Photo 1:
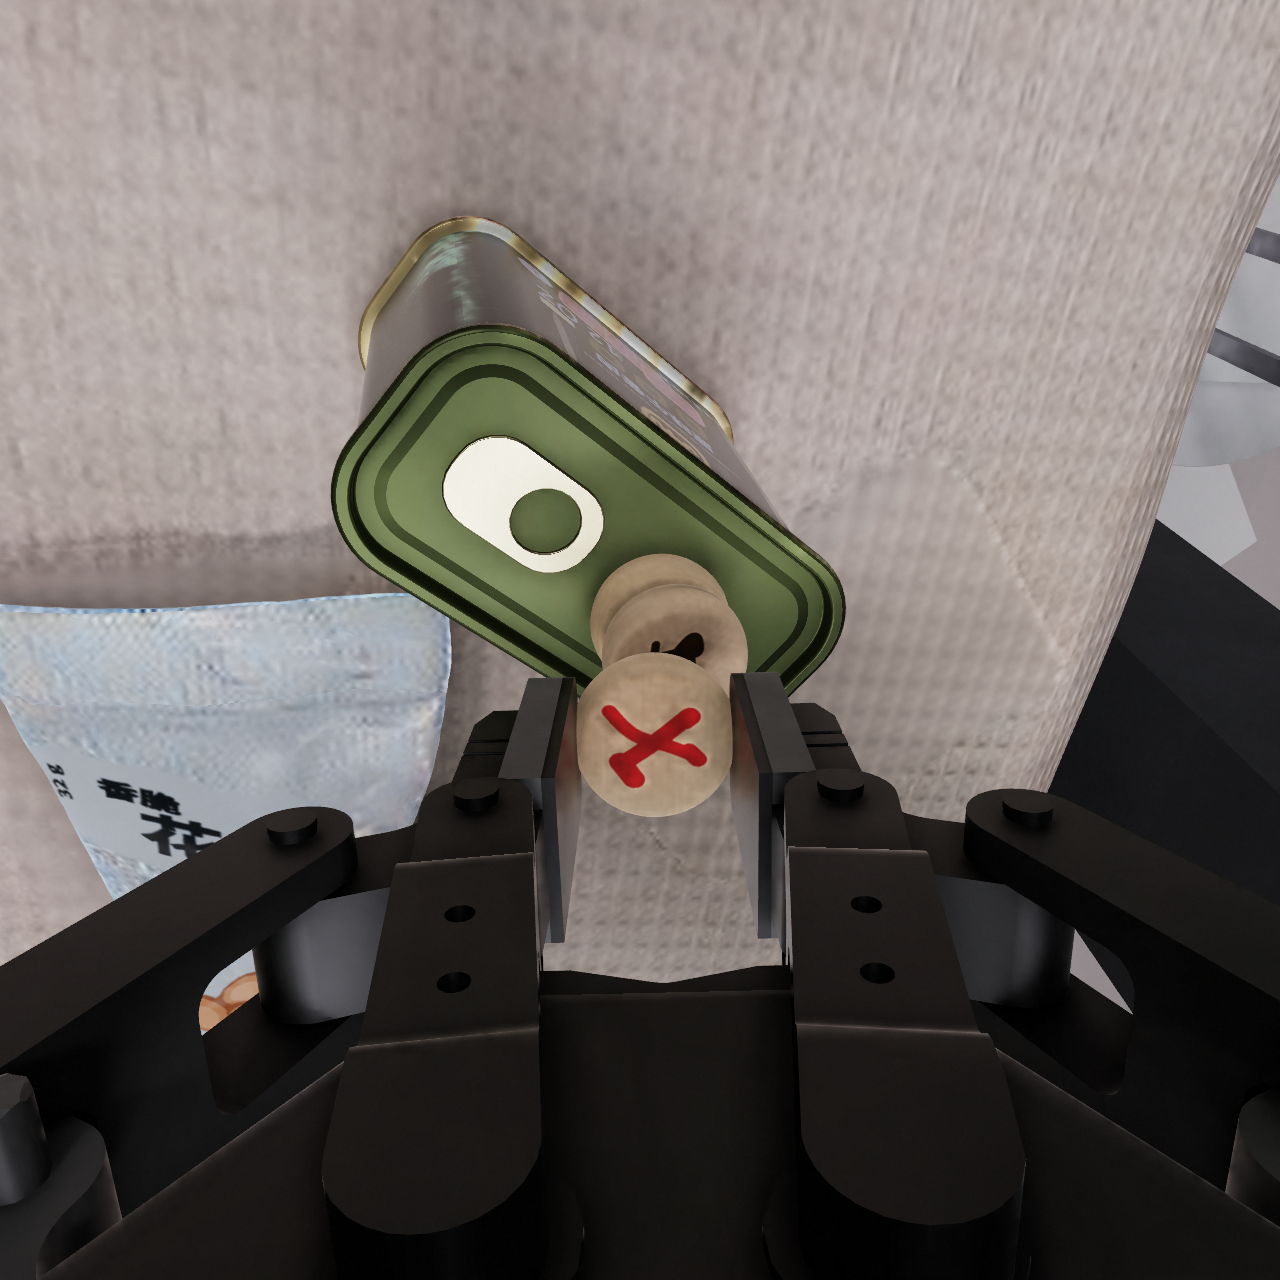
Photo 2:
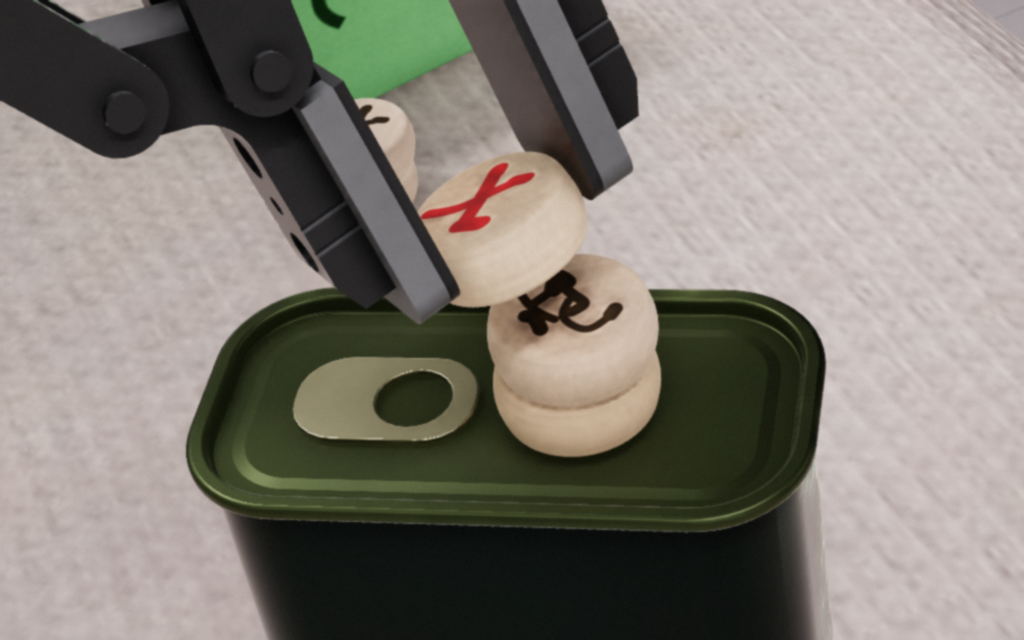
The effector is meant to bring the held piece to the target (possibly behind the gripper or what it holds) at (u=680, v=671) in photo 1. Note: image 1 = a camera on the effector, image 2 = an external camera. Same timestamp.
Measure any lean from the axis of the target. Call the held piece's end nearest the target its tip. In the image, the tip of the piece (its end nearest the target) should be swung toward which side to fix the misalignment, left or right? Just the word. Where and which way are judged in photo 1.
left
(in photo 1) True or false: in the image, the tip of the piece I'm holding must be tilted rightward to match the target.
False
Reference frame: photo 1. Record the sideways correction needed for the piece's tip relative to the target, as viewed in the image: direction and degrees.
Left, 5°
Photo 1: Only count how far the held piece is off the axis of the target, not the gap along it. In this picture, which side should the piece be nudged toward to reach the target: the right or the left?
It should be nudged toward the right.
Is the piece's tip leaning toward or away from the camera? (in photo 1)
It's leaning away from the camera.
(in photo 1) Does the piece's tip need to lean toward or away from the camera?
It needs to lean toward the camera.
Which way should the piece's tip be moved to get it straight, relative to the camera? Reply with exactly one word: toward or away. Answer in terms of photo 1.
toward
